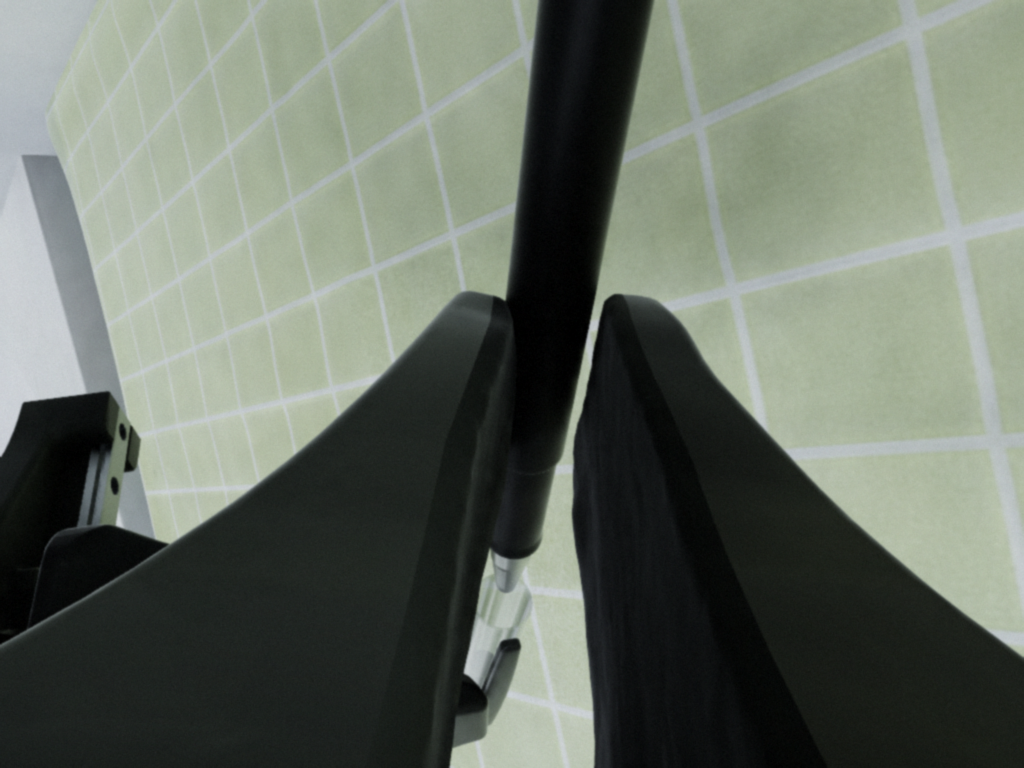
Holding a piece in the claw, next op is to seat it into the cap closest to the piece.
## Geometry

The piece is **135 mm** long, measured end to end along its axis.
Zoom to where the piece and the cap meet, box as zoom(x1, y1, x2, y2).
zoom(430, 450, 640, 660)
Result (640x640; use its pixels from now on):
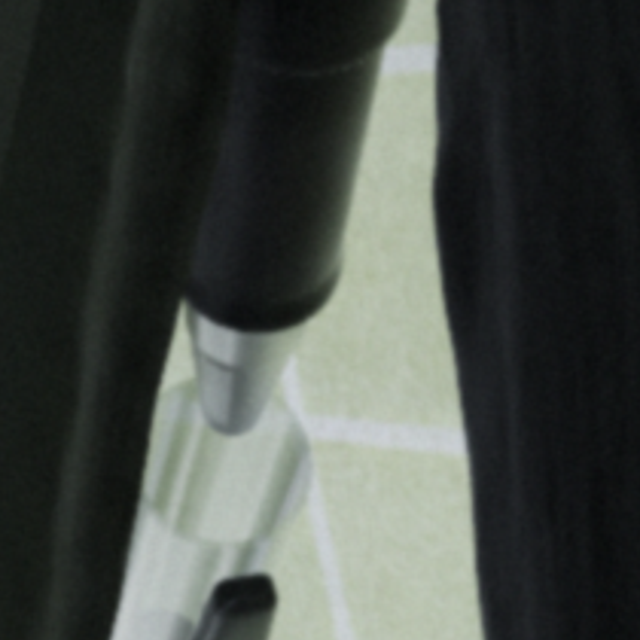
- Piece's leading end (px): (230, 411)

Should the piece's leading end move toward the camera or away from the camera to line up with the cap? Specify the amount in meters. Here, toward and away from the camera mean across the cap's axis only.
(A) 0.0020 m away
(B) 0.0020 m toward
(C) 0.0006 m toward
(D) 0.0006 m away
B

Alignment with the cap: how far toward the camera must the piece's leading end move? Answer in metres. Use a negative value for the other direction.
+0.0020
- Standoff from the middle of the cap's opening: 0.0015 m
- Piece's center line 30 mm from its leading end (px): (282, 80)
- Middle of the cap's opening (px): (222, 459)
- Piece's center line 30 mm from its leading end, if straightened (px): (325, 108)
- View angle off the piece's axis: 28°

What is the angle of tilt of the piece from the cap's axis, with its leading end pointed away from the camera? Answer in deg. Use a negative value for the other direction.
-1
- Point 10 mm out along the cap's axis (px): (249, 374)
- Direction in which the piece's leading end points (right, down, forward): [-0.08, 0.67, 0.73]
